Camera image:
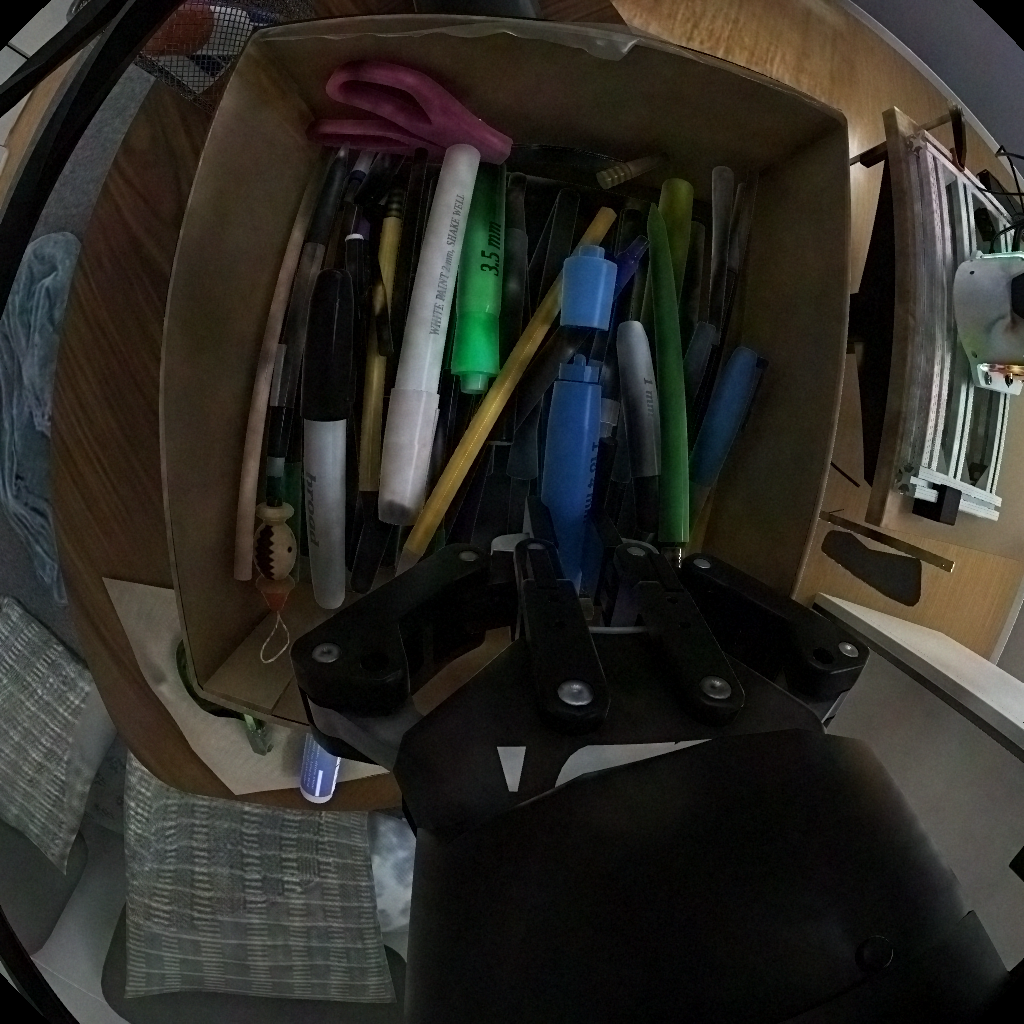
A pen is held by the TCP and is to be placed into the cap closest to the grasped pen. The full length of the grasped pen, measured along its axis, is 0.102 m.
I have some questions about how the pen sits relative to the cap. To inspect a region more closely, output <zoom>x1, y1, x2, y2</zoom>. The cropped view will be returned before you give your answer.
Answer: <zoom>490, 290, 690, 490</zoom>
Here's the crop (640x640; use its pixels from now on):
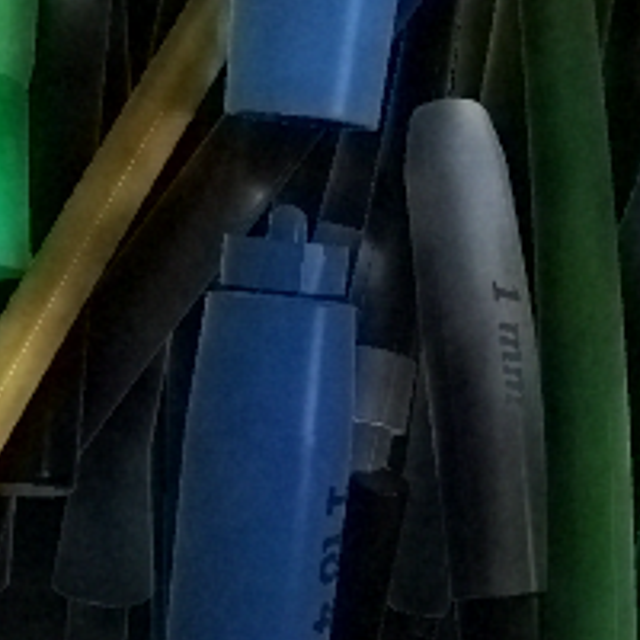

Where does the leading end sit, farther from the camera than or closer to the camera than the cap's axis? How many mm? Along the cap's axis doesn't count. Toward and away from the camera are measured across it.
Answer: Can't tell exactly from this view: somewhere between 16.0 mm closer and 5.0 mm farther. I'd look again from closer, or from another side.

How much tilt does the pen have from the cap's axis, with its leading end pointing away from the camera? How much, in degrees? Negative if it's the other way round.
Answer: 1

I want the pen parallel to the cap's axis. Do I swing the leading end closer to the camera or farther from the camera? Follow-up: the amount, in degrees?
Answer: Closer, 1 deg

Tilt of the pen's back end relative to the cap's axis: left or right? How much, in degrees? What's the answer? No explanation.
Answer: Right, 1 deg

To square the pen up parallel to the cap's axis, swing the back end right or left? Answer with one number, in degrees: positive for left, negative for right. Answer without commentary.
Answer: 1
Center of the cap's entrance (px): (301, 120)
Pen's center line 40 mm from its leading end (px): (254, 581)
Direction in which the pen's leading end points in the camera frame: [0.07, -0.95, -0.32]
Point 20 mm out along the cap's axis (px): (281, 309)
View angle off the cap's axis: 86 deg
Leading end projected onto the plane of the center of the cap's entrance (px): (298, 119)
